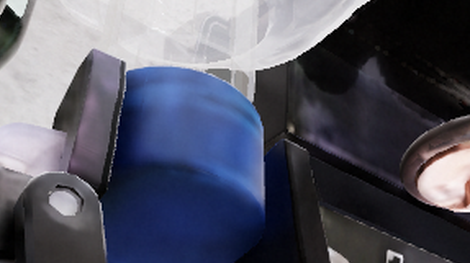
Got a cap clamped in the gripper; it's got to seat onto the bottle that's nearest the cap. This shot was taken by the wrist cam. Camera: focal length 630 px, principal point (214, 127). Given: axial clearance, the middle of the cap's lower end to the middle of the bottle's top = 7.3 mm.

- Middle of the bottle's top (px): (175, 85)
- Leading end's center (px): (171, 130)
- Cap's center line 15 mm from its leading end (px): (165, 182)
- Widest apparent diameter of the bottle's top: 160 px
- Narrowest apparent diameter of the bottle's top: 94 px
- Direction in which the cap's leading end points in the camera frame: [0.05, -0.74, 0.67]
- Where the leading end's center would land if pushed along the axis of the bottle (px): (175, 104)

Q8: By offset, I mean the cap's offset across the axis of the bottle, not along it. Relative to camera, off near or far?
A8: Far

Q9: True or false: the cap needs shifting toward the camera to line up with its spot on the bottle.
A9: True

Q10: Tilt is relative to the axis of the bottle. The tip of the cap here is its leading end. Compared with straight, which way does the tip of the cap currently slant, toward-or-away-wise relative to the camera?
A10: Away from the camera

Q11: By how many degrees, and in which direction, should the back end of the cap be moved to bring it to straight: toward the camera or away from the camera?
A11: 10°, away from the camera

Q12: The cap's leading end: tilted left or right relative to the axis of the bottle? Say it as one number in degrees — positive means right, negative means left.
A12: 0
